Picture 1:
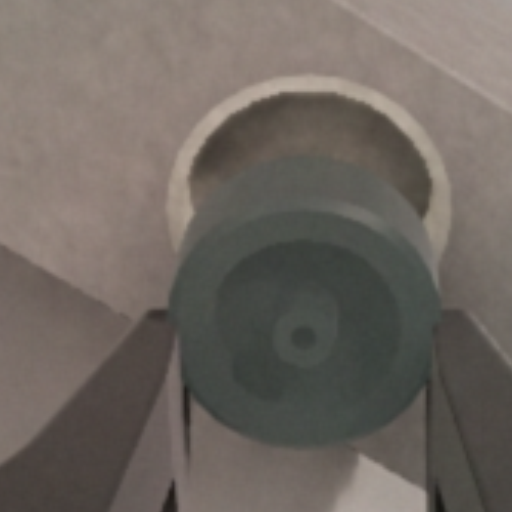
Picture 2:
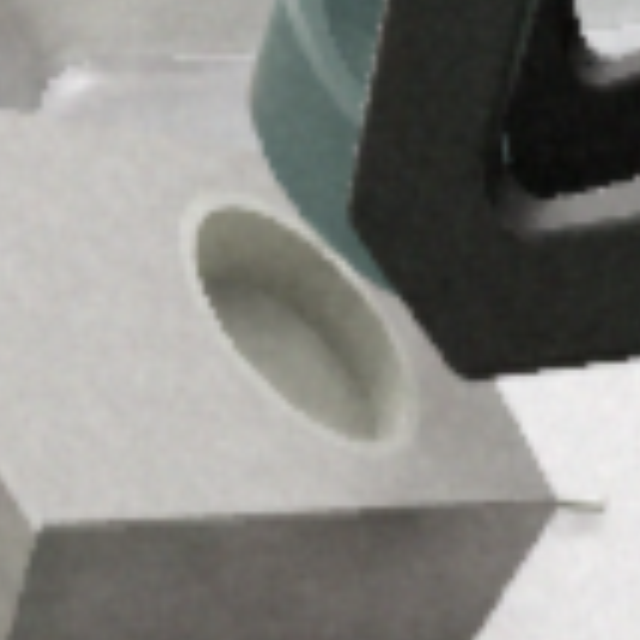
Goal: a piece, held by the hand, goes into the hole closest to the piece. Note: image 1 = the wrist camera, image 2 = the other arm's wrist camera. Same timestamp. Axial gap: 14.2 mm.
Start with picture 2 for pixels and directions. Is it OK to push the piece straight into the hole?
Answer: Yes. It's lined up and straight, so slide it straight in.
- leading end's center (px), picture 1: (306, 276)
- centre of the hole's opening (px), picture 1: (308, 211)
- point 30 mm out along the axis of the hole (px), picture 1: (302, 362)
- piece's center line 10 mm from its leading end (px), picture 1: (304, 325)
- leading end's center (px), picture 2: (360, 192)
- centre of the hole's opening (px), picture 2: (306, 327)
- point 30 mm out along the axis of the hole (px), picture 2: (432, 16)
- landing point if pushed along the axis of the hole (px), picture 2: (306, 326)
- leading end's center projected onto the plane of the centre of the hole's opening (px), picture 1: (309, 211)
